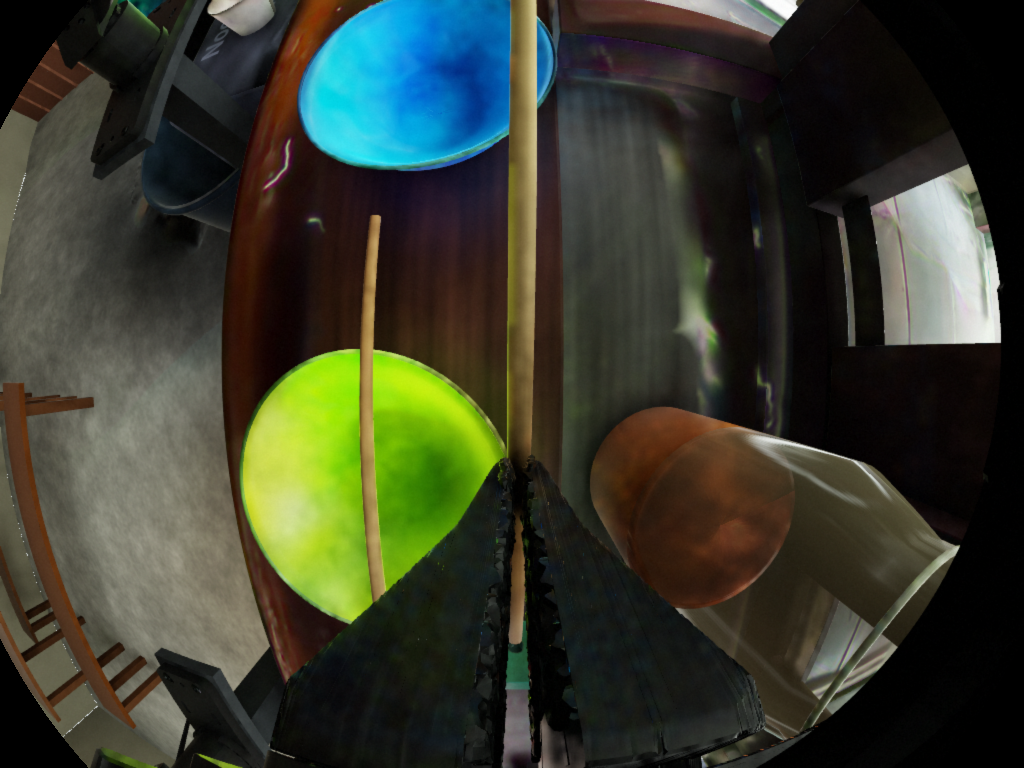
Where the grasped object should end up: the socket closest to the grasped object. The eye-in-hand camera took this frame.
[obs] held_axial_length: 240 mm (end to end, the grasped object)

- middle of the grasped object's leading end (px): [515, 638]
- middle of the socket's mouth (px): [515, 646]
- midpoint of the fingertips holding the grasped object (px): [518, 476]
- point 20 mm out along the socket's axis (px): [516, 631]
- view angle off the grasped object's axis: 22 degrees
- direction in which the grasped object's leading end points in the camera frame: [0.00, 0.86, 0.52]
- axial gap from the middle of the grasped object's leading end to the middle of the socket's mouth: 21.1 mm
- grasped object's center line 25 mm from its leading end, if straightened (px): [515, 616]
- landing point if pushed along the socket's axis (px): [514, 652]
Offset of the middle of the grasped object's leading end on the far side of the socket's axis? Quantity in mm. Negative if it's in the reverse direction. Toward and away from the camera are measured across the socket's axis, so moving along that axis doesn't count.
-3.9
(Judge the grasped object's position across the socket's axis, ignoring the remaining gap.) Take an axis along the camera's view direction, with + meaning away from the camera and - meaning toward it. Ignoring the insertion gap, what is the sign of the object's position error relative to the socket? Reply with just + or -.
-
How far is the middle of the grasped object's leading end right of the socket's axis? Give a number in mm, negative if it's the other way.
-0.5
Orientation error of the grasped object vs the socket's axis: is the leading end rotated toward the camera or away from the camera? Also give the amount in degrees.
0 degrees
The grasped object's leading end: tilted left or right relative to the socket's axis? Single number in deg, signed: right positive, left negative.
0
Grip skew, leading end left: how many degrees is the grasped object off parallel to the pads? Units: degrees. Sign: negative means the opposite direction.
0
